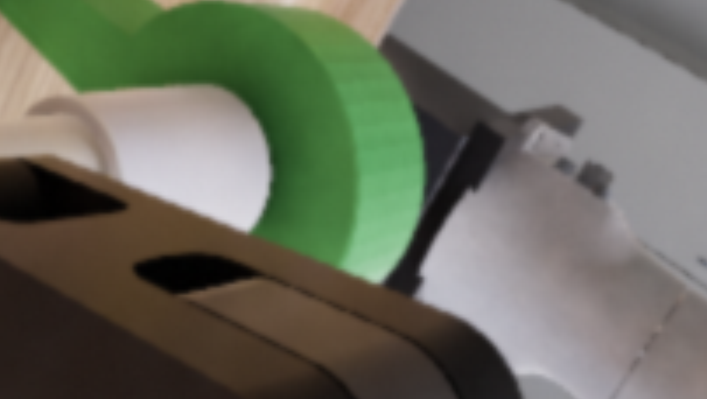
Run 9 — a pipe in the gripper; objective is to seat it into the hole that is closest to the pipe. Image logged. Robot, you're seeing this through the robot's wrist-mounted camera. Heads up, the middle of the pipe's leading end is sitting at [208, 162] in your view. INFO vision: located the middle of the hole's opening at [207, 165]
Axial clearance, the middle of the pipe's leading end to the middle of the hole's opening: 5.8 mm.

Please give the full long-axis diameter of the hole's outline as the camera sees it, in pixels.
159
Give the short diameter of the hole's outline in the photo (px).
124
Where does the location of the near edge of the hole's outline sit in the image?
[271, 155]
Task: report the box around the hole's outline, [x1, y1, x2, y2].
[147, 87, 273, 245]
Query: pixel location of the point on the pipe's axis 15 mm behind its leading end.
[162, 170]
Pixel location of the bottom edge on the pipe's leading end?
[222, 244]
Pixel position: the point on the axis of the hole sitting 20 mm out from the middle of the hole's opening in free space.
[153, 173]
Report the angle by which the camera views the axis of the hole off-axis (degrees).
35
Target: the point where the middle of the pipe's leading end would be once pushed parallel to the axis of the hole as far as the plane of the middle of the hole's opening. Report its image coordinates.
[223, 160]
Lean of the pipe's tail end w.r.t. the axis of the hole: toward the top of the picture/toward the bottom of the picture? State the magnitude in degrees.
1° down
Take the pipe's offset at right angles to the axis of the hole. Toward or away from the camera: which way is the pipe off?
Toward the camera
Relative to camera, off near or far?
Near
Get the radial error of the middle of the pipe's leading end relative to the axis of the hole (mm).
4.6
